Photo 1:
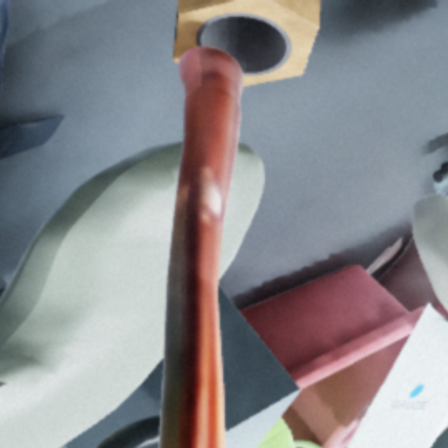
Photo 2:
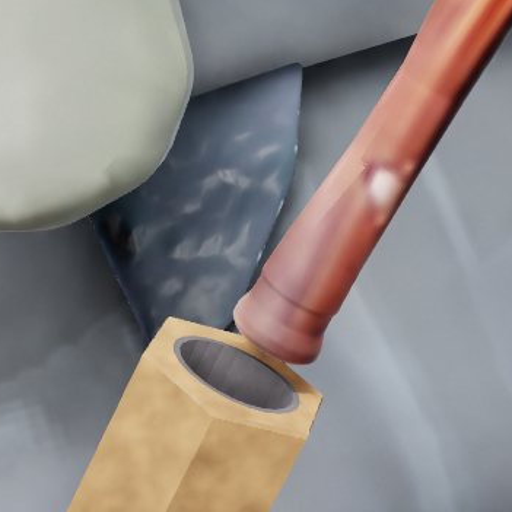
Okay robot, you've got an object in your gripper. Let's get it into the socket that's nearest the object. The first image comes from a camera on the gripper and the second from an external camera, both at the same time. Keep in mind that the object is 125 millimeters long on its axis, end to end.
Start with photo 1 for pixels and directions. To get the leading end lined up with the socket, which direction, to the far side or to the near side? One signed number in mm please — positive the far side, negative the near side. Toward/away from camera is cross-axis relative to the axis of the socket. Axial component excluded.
-0.2

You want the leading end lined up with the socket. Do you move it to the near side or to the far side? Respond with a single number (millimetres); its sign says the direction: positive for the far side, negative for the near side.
-0.2

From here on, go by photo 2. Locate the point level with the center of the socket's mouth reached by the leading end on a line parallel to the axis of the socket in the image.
(257, 367)

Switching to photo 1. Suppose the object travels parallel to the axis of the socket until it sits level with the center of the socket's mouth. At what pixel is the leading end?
(212, 44)

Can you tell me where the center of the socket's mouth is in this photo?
(243, 46)

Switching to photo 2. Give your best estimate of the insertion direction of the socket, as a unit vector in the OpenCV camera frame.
[-0.41, 0.85, 0.33]

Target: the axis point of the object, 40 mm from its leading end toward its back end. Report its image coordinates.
(434, 69)

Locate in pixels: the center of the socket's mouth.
(236, 373)

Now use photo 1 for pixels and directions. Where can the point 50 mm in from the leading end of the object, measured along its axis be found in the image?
(197, 367)

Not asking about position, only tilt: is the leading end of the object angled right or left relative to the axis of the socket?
left

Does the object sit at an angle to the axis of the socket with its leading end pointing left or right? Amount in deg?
left, 2°

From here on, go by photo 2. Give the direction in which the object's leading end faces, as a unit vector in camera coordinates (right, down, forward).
[-0.46, 0.80, 0.39]

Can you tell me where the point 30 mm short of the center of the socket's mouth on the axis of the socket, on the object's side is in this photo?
(345, 158)

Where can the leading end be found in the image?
(269, 343)

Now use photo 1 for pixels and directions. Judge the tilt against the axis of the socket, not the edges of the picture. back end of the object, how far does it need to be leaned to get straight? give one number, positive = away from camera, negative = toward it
+5°

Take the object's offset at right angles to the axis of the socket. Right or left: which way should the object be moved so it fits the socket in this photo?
right

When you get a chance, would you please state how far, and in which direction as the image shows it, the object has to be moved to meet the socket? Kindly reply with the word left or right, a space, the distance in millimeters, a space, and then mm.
right 4.8 mm

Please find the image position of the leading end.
(210, 64)

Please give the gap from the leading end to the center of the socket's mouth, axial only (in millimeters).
3.6 mm
